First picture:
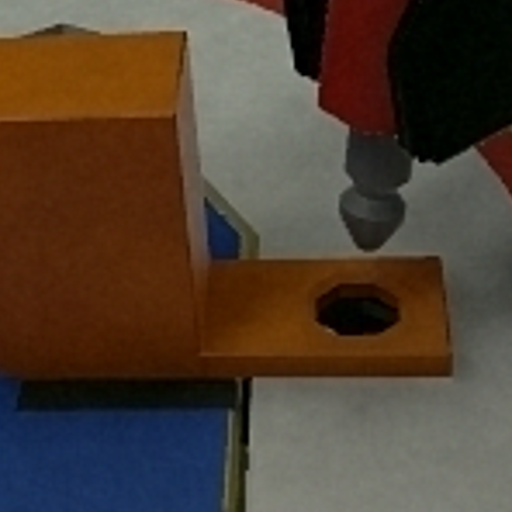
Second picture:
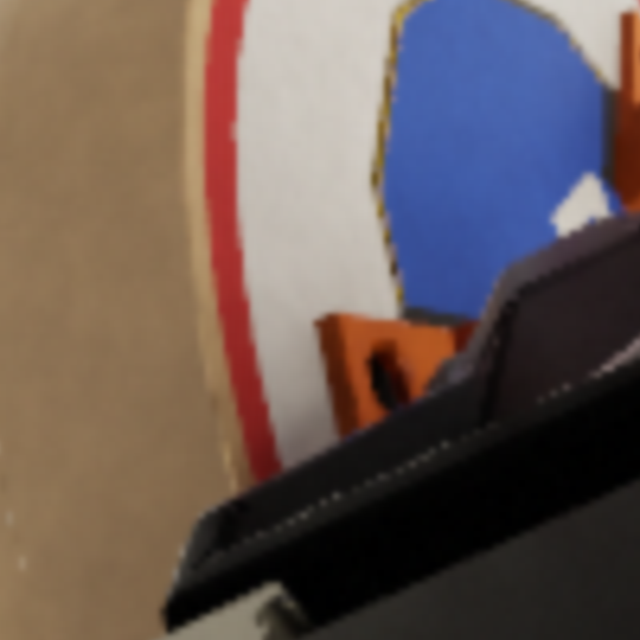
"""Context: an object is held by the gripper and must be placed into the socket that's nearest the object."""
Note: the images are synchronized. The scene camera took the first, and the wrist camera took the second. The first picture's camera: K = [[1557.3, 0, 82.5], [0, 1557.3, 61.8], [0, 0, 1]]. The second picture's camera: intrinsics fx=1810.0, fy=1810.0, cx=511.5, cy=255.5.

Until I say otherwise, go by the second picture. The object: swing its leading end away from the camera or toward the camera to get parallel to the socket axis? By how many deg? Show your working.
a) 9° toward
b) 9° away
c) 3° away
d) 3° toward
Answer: If it were straight, the object would be seen about 61° from end-on
It's seen about 52° from end-on
Its rear end leans 61 - 52 = 9° toward the camera, so its leading end points away from the camera
Answer: a
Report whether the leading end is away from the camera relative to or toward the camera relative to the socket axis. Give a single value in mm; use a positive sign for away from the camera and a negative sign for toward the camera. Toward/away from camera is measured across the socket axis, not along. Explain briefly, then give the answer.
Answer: The second picture: leading end at (430, 393), socket at (394, 382)
The first picture: leading end at (367, 246), socket at (357, 302)
Let g be the gap along the axis, d the offset away from the second picture's camera, and s the offset downward in the second picture
s ≈ 2.3 mm
In the second picture it looks 3.0 mm out along the axis: 0.87 g + 0.5 d = 3.0
In the first picture it looks 1.1 mm across the axis (right is positive): -0.98 d - 0.22 s = 1.1
Solving: g = 4.4 mm, d = -1.6 mm
Answer: -1.6
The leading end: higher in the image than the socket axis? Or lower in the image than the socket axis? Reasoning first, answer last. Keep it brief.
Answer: Leading end at (430, 393), socket at (394, 382)
Gap along the axis ≈ 4.5 mm
Pushed straight in, it lands at (394, 405)
Its miss has a component of 22.4 px down in the image
Scale that way ≈ 9.78 px/mm
Offset = 22.4 / 9.78 = 2.3 mm
Answer: Lower
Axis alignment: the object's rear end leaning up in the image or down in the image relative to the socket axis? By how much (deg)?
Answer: 1° down
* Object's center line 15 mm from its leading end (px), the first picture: (386, 104)
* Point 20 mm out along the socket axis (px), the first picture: (349, 119)
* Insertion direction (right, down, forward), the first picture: [0.12, 0.86, 0.49]
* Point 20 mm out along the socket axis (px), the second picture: (562, 323)
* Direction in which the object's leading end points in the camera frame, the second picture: [-0.78, 0.28, 0.56]
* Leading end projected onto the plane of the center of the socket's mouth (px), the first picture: (368, 284)
